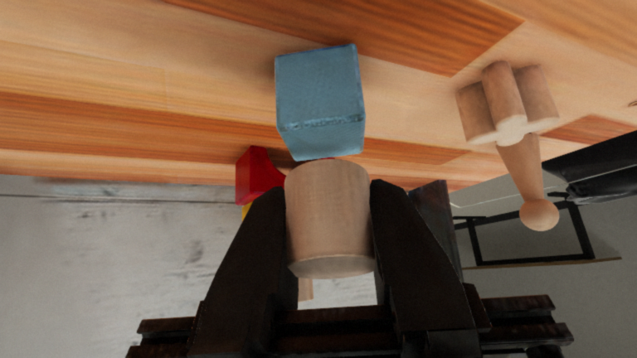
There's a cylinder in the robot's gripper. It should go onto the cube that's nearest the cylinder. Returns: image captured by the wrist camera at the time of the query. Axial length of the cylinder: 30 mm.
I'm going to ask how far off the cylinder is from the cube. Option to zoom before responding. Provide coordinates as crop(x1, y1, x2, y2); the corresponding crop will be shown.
crop(240, 80, 480, 320)
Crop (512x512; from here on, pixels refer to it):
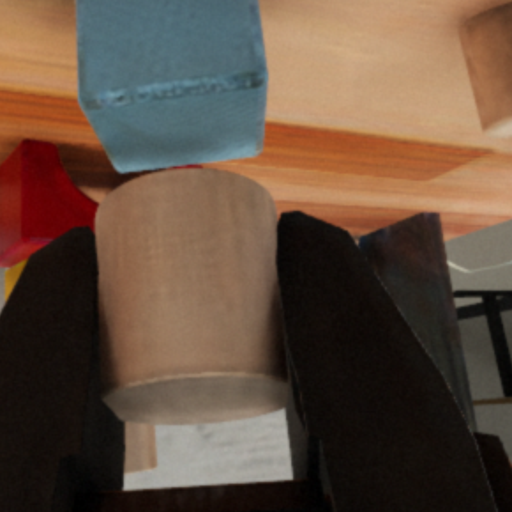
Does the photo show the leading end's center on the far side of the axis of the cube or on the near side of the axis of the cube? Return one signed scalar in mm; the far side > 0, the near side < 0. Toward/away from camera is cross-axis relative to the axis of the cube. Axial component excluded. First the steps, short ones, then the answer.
Leading end at (185, 215), cube at (181, 135)
Gap along the axis ≈ 14.2 mm
Pushed straight on, it lands at (177, 134)
Its miss has a component of 1.0 px to the near side
Scale that way ≈ 2.44 px/mm
Offset = 1.0 / 2.44 = 0.4 mm
Answer: -0.4
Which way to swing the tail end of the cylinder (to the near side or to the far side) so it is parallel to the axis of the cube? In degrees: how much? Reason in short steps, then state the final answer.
If it were straight, the cylinder would be seen about 73° from end-on
It's seen about 61° from end-on
Its tail end leans 73 - 61 = 12° to the near side, so its leading end points to the far side
Answer: 12 degrees to the far side
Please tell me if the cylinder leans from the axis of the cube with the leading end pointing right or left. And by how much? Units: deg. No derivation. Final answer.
1 degree right
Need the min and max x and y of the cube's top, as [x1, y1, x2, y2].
[74, 80, 269, 176]
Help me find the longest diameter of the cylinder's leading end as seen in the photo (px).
180
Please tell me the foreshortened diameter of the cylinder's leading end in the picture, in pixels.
89
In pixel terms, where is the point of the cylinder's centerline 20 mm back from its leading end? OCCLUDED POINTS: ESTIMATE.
(193, 334)
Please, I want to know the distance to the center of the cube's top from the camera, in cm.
10.8 cm
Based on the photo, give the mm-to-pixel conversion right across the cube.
5.9
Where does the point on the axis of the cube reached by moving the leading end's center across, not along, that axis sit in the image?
(188, 215)
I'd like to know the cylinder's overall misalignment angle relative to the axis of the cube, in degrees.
12
